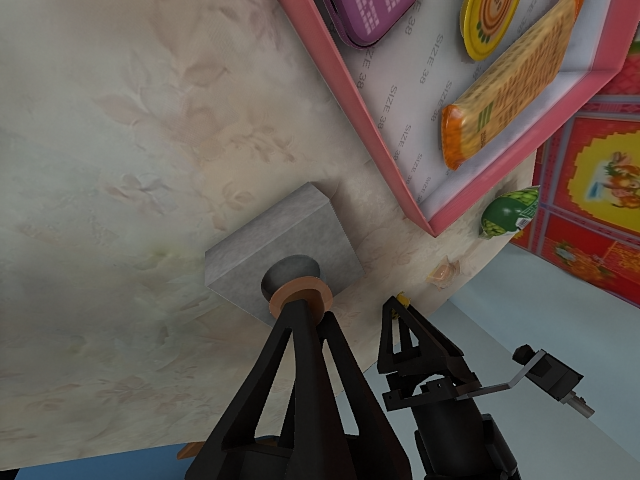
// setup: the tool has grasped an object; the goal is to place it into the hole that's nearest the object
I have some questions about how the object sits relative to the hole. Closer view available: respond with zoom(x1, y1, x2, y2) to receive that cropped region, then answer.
zoom(210, 230, 340, 360)
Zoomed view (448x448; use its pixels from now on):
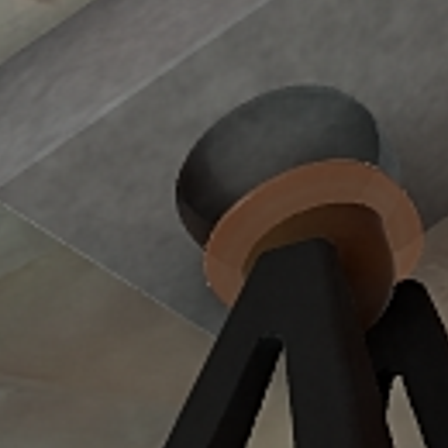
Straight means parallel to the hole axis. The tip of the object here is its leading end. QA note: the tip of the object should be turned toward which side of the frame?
Left
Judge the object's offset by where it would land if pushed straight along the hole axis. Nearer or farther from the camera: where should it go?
nearer
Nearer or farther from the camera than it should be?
farther
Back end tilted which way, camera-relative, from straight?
Away from the camera.
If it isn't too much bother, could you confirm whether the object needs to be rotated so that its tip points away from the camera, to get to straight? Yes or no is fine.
Yes
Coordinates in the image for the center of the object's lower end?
[325, 248]
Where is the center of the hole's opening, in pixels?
[302, 188]
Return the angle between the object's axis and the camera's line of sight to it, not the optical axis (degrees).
56 degrees
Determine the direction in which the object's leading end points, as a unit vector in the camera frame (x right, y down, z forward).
[-0.37, -0.57, 0.73]
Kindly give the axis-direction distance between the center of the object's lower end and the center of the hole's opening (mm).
7.6 mm
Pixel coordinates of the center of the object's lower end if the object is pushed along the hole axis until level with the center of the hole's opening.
[311, 219]
